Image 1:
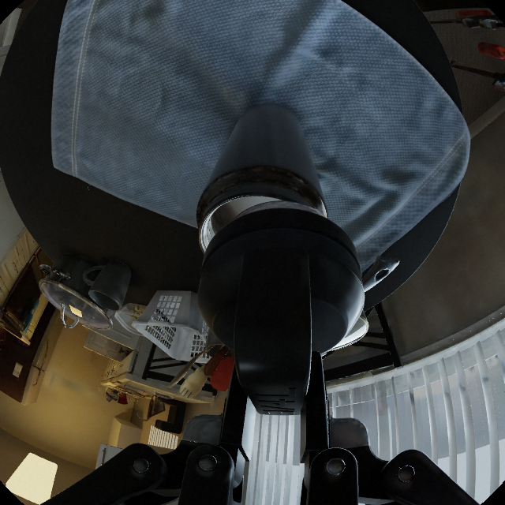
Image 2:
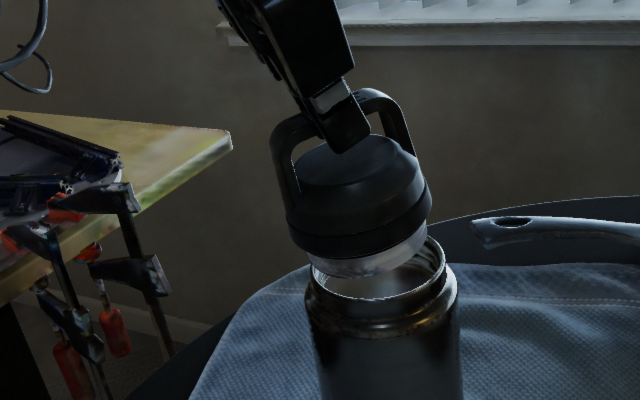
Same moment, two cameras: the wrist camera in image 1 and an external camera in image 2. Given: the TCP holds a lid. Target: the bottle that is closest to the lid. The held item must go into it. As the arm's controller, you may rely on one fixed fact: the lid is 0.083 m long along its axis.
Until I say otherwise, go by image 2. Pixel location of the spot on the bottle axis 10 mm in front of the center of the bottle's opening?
[374, 244]

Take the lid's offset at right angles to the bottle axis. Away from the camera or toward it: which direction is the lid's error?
Away from the camera.

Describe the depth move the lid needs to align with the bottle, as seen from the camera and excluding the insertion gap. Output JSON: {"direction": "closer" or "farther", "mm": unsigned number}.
{"direction": "closer", "mm": 11.7}

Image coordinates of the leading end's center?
[367, 240]

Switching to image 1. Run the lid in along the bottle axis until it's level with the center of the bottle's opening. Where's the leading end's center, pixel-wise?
[280, 246]

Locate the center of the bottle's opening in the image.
[259, 247]

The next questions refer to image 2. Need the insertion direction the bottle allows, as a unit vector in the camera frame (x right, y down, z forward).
[0.14, 0.88, 0.46]

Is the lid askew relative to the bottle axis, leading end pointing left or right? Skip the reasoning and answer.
right

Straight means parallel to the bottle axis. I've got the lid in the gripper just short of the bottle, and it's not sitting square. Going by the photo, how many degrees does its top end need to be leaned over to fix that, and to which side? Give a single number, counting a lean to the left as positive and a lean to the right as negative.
-7°

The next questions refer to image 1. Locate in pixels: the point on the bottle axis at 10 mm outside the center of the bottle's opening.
[258, 259]

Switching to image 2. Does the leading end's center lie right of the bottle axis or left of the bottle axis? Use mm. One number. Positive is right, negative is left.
-3.9

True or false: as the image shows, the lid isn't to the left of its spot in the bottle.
False

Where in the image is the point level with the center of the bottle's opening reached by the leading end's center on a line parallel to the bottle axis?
[368, 249]

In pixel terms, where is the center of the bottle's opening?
[376, 259]

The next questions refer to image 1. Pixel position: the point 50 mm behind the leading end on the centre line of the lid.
[279, 330]

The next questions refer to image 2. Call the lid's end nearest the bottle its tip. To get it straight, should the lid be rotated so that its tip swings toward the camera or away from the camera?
Toward the camera

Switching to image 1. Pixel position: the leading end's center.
[280, 254]
